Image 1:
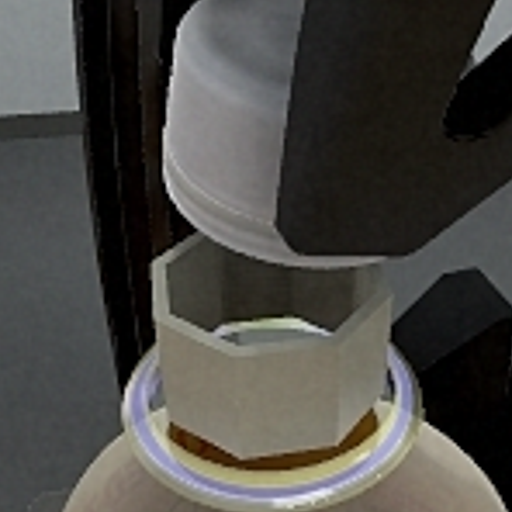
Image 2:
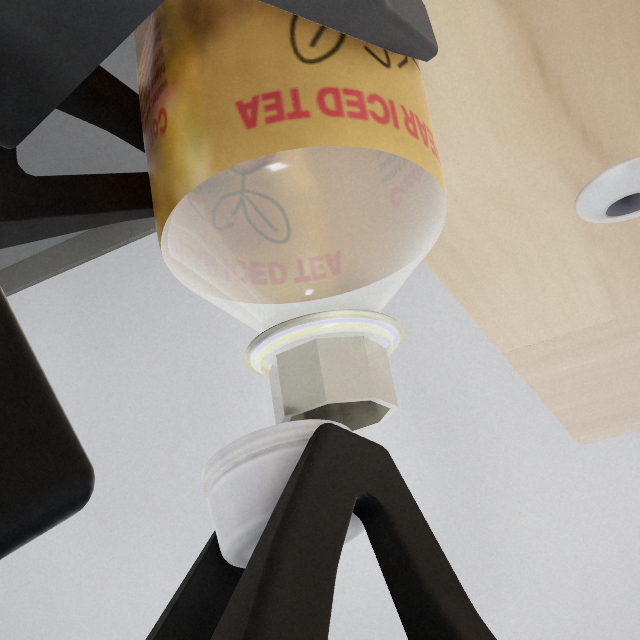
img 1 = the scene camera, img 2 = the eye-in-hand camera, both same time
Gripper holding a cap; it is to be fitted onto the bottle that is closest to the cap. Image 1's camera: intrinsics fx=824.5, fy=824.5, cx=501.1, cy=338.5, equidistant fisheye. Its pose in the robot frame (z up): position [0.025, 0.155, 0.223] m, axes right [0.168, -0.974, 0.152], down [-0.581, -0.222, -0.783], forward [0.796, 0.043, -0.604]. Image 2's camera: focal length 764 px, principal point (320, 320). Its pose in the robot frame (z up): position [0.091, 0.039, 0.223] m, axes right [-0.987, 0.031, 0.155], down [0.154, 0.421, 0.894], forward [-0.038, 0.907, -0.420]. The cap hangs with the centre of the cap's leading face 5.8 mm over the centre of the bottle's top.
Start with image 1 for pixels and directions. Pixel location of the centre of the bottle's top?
(268, 277)
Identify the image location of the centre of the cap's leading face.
(307, 168)
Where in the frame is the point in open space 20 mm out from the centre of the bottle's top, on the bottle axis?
(270, 77)
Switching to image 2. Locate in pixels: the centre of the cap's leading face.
(279, 459)
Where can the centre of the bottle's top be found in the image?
(337, 419)
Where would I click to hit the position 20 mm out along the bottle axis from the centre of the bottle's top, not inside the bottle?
(355, 523)
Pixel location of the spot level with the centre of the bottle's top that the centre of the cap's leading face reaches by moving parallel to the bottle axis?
(275, 430)
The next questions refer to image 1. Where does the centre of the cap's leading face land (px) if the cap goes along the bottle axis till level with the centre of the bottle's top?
(306, 216)
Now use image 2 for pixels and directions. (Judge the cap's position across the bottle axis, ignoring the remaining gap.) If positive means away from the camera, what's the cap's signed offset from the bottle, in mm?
+0.8 mm
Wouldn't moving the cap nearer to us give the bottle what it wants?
Yes
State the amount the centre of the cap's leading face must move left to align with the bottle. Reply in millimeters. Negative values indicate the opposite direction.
-12.1
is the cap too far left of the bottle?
yes
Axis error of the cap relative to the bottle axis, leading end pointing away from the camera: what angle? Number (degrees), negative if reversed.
8.7
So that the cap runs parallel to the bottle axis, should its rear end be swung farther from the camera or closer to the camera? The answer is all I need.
Farther
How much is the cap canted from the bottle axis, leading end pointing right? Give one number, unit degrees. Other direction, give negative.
-7.2
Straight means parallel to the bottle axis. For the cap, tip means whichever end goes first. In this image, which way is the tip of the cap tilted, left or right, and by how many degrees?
Left, 7.2 degrees
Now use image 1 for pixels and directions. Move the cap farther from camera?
No
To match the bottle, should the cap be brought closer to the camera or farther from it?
Closer
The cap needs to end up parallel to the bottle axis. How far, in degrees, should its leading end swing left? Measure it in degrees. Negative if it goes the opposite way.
-5.3
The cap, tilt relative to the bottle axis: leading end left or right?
Left
